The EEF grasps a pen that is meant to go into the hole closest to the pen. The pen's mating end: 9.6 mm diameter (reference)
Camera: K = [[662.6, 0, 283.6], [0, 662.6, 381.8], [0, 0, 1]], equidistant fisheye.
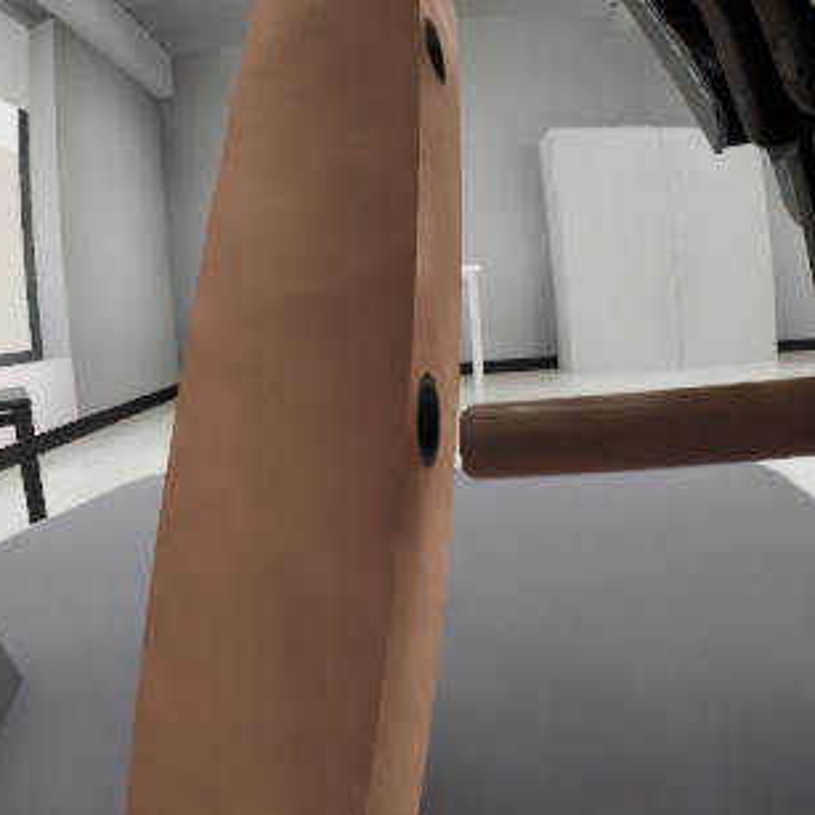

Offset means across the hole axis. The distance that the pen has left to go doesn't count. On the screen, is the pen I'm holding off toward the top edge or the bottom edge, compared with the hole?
bottom
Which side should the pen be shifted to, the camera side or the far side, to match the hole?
The far side, 4.0 mm.
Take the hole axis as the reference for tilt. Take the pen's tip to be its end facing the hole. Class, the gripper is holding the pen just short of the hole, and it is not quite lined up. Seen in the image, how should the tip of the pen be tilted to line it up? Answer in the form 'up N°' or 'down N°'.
up 2.9°
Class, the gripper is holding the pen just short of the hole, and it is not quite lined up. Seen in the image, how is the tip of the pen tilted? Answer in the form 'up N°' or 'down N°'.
down 2.9°
